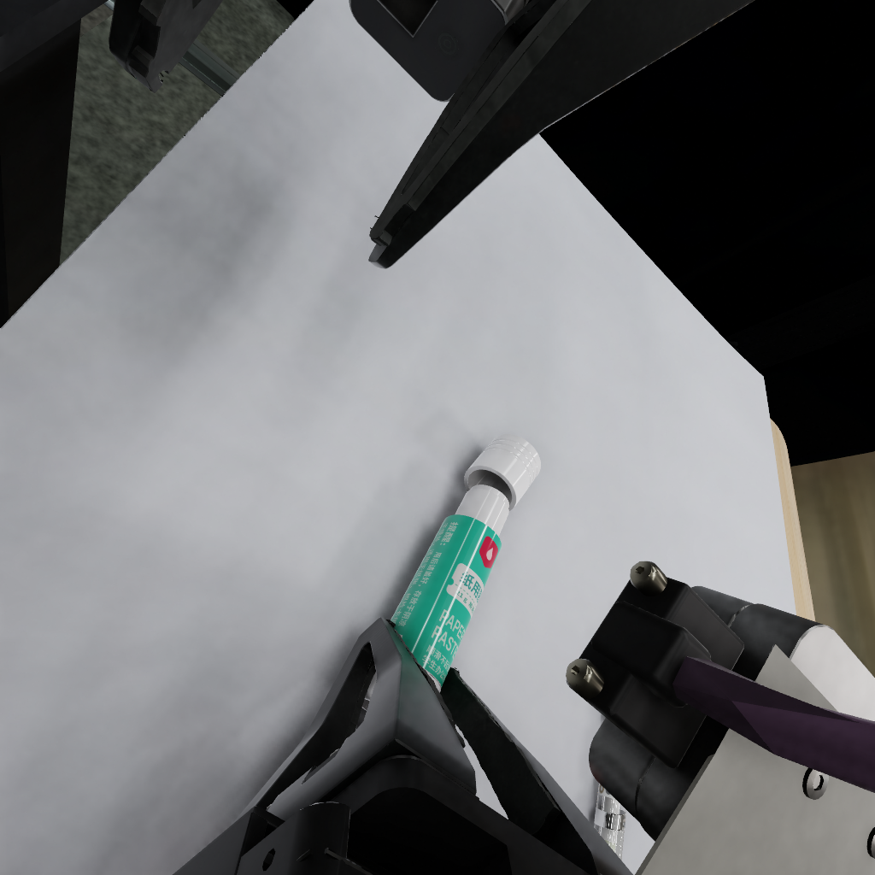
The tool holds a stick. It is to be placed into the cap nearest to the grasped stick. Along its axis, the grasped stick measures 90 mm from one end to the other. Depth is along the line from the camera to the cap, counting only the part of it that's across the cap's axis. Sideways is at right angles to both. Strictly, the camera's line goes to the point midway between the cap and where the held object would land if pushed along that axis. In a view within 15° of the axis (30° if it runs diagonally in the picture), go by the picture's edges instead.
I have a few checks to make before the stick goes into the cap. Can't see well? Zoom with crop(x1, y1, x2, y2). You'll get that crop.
crop(350, 430, 600, 680)
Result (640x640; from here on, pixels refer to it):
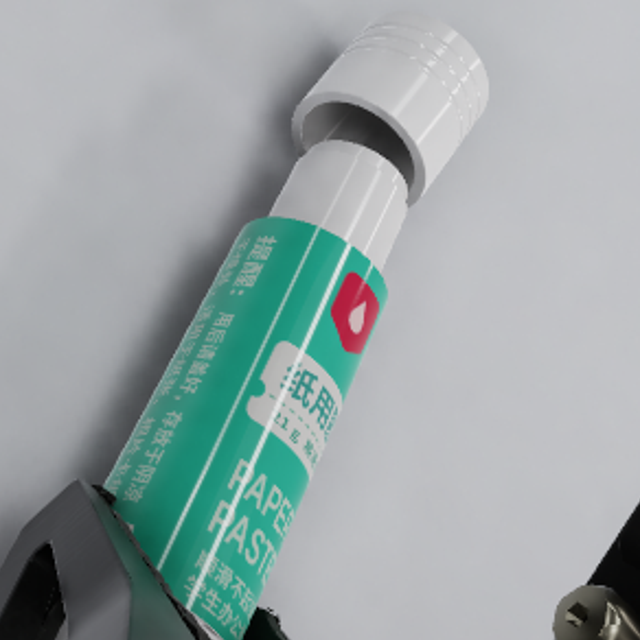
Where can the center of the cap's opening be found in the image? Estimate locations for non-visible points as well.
[356, 153]
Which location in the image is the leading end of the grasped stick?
[356, 176]
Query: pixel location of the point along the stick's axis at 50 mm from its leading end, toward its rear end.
[227, 443]
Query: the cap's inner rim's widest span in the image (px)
127 px
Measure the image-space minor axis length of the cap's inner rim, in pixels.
81 px
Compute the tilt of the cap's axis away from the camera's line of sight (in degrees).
50°
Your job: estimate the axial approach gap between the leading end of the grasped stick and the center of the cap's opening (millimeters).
3 mm
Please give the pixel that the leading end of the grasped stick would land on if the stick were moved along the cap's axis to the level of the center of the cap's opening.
[366, 163]
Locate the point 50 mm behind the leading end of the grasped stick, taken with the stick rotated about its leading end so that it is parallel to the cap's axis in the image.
[185, 396]
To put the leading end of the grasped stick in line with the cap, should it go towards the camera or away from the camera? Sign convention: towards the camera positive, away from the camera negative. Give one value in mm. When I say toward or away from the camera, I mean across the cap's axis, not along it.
0
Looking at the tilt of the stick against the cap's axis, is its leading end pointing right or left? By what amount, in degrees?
Left, 10°
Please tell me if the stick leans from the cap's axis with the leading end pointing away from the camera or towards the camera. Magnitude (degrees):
Towards, 5°
